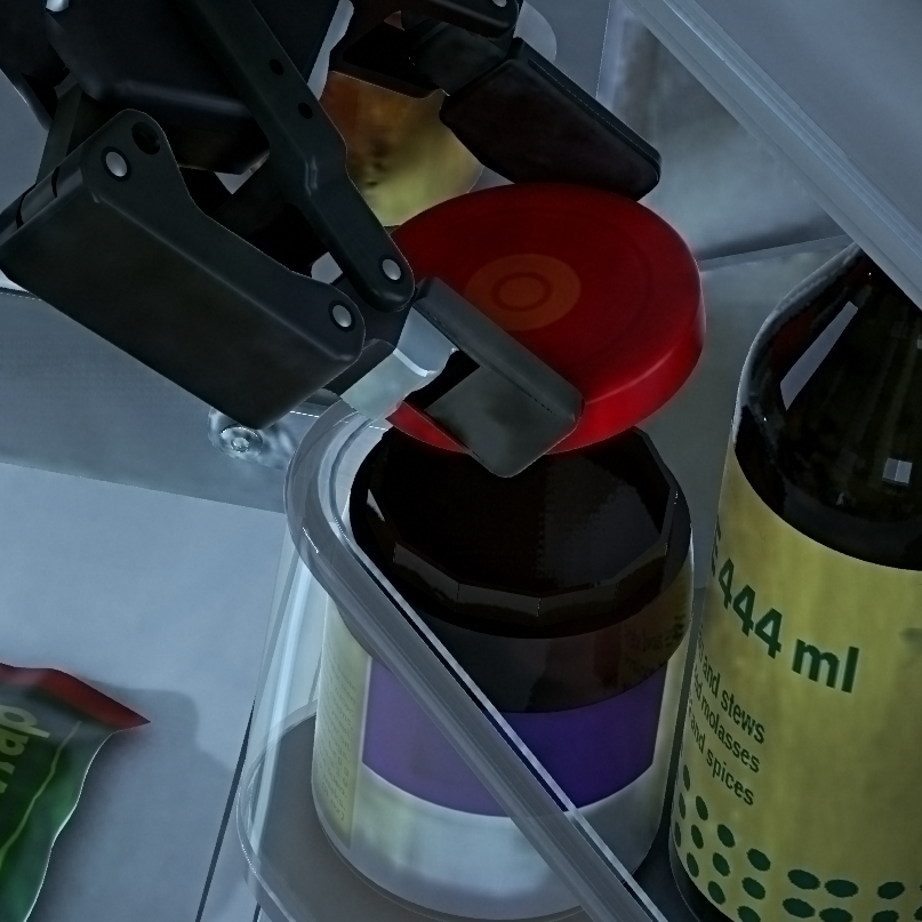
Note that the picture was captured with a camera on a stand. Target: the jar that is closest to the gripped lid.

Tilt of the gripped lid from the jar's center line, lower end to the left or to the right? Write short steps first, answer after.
Lower end at (527, 338)
10 mm back along its center line: (522, 296)
If it were straight, that would be at (533, 296)
The difference has a component of 11.7 px to the left
At about 5.62 px/mm, that's 11.7 / 5.62 = 2.1 mm
Its back end leans asin(2.1 / 10) = 12° that way, so its lower end points to the right
=> Right
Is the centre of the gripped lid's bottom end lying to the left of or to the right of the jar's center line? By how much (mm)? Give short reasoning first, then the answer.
Lower end at (527, 338), jar at (523, 486)
Gap along the axis ≈ 39.3 mm
Pushed straight on, it lands at (504, 496)
Its miss has a component of 17.8 px to the left
Scale that way ≈ 5.42 px/mm
Offset = 17.8 / 5.42 = 3.3 mm
=> 3.3 mm left
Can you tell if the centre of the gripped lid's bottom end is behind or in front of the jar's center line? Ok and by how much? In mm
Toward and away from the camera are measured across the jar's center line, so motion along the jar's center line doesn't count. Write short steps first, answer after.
Lower end at (527, 338), jar at (523, 486)
Gap along the axis ≈ 39.3 mm
Pushed straight on, it lands at (504, 496)
Its miss has a component of 12.3 px toward the viewer
Scale that way ≈ 3.71 px/mm
Offset = 12.3 / 3.71 = 3.3 mm
=> 3.3 mm in front
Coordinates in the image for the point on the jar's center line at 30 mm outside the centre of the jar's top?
(541, 367)
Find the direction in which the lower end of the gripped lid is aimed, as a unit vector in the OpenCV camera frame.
[0.13, 0.74, 0.66]
